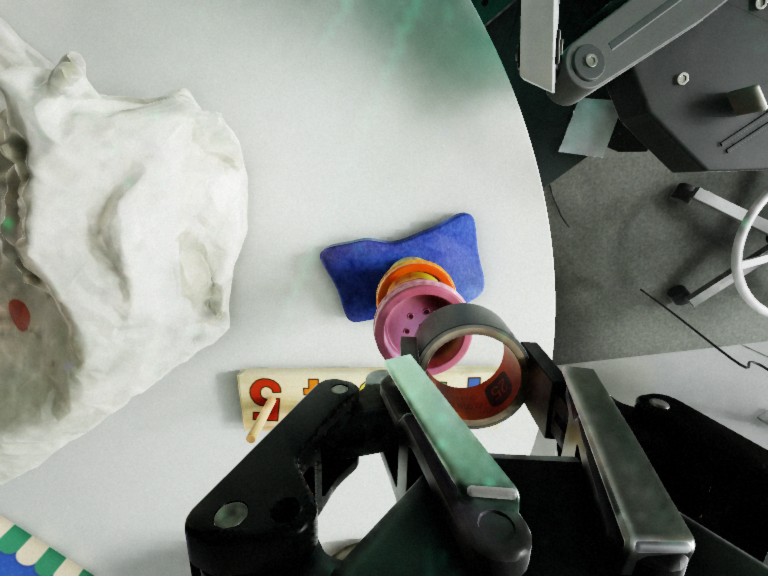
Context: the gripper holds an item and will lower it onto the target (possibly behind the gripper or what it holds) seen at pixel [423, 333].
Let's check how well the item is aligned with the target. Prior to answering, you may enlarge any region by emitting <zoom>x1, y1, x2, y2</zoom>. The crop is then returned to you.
<zoom>310, 220, 600, 510</zoom>
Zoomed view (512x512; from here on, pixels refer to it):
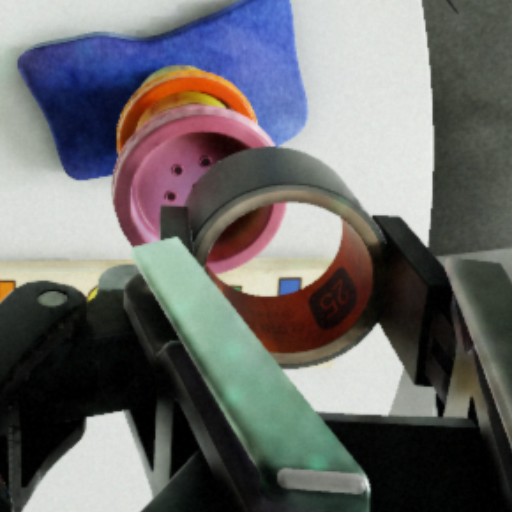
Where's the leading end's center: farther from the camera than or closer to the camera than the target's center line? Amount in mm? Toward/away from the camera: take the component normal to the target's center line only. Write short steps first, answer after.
Leading end at (268, 230), target at (200, 199)
Gap along the axis ≈ 17.4 mm
Pushed straight on, it lands at (257, 204)
Its miss has a component of 21.8 px farther from the camera
Scale that way ≈ 3.26 px/mm
Offset = 21.8 / 3.26 = 6.7 mm
Answer: Farther, 6.7 mm
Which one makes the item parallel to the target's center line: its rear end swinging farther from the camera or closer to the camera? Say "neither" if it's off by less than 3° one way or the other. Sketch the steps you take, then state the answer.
Leading end at (268, 230)
20 mm back along its center line: (283, 267)
If it were straight, that would be at (285, 268)
The difference has a component of 1.1 px closer to the camera
At about 3.89 px/mm, that's 1.1 / 3.89 = 0.3 mm
Its rear end leans asin(0.3 / 20) = 1° that way, so its leading end points farther from the camera
Answer: neither
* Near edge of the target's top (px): (172, 120)
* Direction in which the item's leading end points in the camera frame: [0.03, -0.26, 0.96]
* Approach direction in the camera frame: [0.01, -0.27, 0.96]
